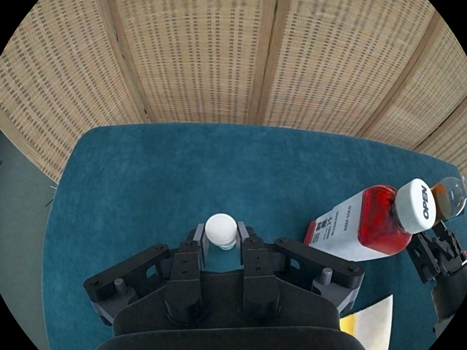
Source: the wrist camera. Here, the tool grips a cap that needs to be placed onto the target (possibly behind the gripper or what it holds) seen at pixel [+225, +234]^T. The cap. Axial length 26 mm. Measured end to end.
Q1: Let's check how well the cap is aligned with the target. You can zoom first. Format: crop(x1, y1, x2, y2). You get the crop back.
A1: crop(190, 170, 290, 270)
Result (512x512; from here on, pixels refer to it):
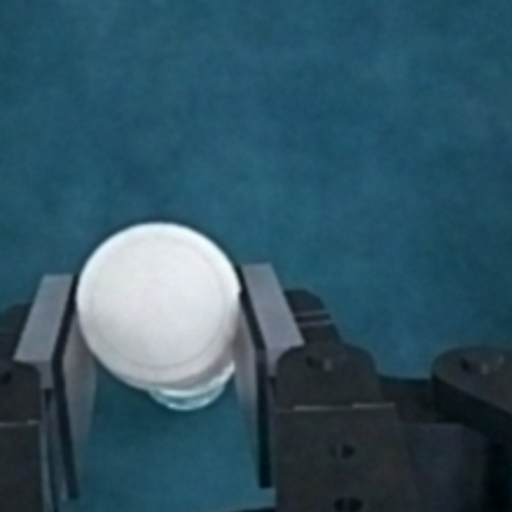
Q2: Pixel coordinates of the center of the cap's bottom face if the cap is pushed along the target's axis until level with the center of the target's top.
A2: (162, 330)
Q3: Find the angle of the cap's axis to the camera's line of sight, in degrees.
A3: 7
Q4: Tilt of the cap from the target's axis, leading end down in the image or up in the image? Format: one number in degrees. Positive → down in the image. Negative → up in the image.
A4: -1
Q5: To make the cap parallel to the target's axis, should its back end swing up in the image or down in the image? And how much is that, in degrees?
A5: 1° up
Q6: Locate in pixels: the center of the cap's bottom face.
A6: (159, 321)
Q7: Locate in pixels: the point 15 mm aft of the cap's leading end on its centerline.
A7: (159, 311)
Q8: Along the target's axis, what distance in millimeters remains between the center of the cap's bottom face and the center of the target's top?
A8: Unclear when looking along the axis: about 0 to 16 mm. A look from the side would settle it.
